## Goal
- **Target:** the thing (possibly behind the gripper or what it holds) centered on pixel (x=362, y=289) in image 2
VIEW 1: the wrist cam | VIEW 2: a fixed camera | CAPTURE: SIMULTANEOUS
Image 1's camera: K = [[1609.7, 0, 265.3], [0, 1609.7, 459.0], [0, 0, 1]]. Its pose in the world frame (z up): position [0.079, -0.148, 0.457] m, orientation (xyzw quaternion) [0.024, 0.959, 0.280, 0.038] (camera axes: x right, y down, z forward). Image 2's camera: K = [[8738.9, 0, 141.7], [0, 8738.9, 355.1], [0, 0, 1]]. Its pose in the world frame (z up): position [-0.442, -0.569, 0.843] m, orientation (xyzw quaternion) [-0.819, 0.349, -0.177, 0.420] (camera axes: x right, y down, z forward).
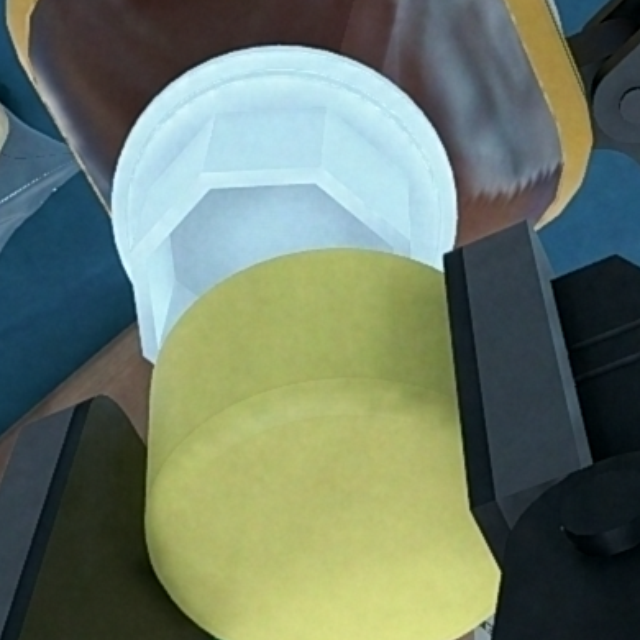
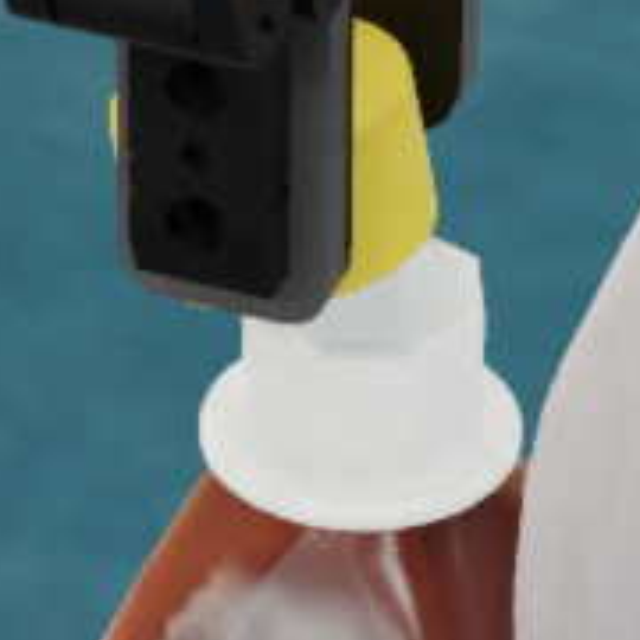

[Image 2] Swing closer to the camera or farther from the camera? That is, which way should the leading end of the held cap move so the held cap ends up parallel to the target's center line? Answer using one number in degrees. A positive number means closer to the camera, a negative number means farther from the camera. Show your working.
Leading end at [285, 230]
10 mm back along its center line: [269, 145]
If it were straight, that would be at [286, 148]
The difference has a component of 4.4 px farther from the camera
At about 5.67 px/mm, that's 4.4 / 5.67 = 0.8 mm
Its rear end leans asin(0.8 / 10) = 5° that way, so its leading end points closer to the camera
Answer: -5
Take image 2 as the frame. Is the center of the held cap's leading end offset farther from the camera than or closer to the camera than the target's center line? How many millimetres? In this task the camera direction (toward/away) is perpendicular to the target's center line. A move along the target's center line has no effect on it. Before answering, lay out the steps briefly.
Image 2: leading end at [285, 230], target at [362, 289]
Image 1: leading end at [334, 398], target at [272, 300]
Let g be the gap along the axis, d the offset away from image 2's camera, and s the offset to the right in image 2
s ≈ -7.9 mm
In image 2 it looks 5.8 mm out along the axis: 0.82 g + 0.58 d = 5.8
In image 1 it looks 6.2 mm across the axis (right is positive): -0.61 d - 0.79 s = 6.2
Solving: g = 7.0 mm, d = 0.1 mm
Answer: 0.1 mm farther
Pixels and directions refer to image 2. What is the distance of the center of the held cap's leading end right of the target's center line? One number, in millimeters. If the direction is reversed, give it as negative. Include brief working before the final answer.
Leading end at [285, 230], target at [362, 289]
Gap along the axis ≈ 7.0 mm
Pushed straight on, it lands at [284, 287]
Its miss has a component of 77.9 px left
Scale that way ≈ 9.92 px/mm
Offset = 77.9 / 9.92 = 7.9 mm
Answer: -7.9
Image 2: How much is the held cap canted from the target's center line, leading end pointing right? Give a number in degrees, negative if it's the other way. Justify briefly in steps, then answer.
Leading end at [285, 230]
10 mm back along its center line: [269, 145]
If it were straight, that would be at [286, 148]
The difference has a component of 16.5 px left
At about 10.03 px/mm, that's 16.5 / 10.03 = 1.6 mm
Its rear end leans asin(1.6 / 10) = 9° that way, so its leading end points right
Answer: +9
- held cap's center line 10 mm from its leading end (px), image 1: [339, 479]
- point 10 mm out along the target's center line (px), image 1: [266, 356]
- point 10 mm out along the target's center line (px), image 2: [364, 207]
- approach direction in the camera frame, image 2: [0.00, 0.81, 0.58]
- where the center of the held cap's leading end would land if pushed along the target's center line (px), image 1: [336, 358]
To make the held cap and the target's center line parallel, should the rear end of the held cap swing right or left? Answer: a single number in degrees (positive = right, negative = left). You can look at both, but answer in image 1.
-4
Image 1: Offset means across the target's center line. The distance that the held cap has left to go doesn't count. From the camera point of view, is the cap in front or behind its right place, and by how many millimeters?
Behind, 5.2 mm
